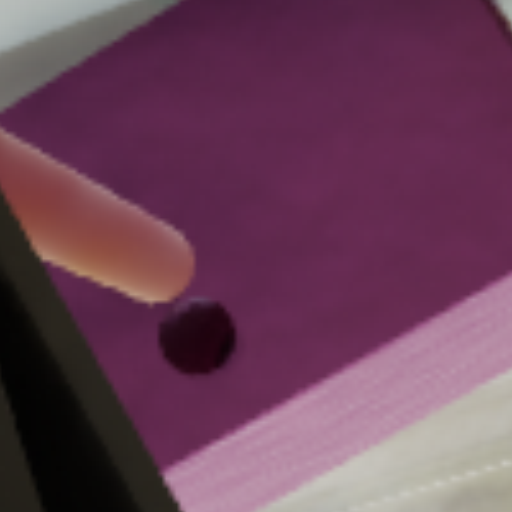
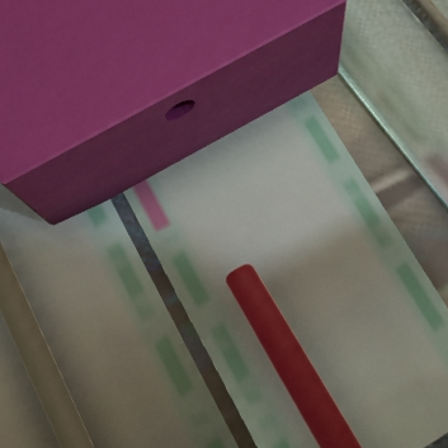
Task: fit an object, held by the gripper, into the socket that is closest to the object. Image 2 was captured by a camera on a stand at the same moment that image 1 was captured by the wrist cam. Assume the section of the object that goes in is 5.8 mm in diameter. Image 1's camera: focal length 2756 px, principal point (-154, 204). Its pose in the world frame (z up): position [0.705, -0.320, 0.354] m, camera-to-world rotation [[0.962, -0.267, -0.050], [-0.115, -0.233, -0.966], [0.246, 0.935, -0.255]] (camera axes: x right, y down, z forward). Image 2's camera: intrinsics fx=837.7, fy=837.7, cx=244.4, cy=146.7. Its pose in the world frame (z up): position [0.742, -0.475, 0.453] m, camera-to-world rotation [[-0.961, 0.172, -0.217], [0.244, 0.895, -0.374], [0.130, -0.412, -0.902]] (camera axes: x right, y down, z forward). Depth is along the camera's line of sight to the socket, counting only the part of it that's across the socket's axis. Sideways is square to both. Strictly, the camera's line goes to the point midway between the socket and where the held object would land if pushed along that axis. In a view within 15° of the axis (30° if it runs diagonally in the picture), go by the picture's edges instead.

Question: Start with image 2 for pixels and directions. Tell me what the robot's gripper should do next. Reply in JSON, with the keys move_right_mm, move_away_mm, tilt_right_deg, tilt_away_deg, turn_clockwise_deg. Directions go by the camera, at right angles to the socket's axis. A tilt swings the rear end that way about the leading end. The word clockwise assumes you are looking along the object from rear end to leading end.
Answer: {"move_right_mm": 5.3, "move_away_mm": 1.8, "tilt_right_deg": -1, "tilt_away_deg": -1, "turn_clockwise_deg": 0}
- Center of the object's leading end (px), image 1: (159, 266)
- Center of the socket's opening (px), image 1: (196, 336)
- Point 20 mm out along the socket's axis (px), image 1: (130, 306)
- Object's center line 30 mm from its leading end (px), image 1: (21, 199)
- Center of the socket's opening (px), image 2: (179, 110)
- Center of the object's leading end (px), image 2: (237, 270)
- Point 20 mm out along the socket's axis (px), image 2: (231, 200)
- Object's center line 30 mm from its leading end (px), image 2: (330, 429)
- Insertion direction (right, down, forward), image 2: [-0.49, -0.82, 0.30]
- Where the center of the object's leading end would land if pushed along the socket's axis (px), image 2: (153, 121)
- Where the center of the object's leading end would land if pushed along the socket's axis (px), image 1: (262, 319)
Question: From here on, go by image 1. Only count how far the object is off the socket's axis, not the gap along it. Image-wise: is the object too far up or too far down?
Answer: Too far up
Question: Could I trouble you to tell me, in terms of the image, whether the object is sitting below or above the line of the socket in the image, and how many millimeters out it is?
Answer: Above, 3.6 mm
